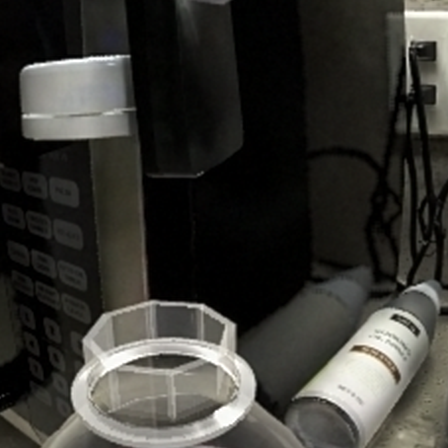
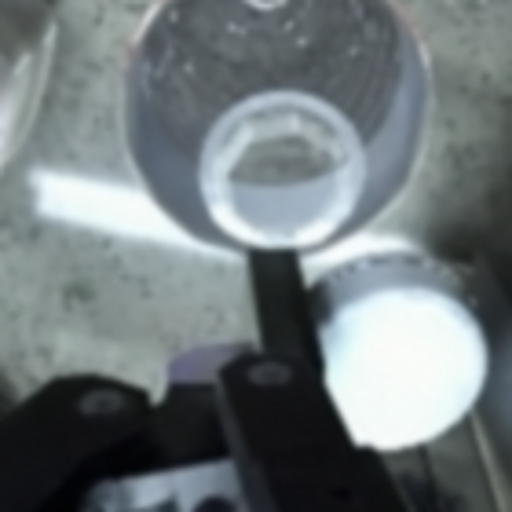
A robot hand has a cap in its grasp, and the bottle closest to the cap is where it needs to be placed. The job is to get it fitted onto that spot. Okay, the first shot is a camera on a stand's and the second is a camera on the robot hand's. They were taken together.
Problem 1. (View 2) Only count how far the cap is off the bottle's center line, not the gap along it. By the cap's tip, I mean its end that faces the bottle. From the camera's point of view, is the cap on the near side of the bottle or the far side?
The far side.
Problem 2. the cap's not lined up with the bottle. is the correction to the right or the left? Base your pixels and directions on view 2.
to the left
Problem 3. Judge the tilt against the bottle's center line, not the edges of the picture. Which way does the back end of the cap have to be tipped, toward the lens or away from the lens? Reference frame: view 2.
Toward the lens
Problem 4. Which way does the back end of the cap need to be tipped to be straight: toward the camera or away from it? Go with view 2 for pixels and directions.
The back end needs to be tipped toward the camera.
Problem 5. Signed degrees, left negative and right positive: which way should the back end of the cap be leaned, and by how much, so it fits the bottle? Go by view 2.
-3°
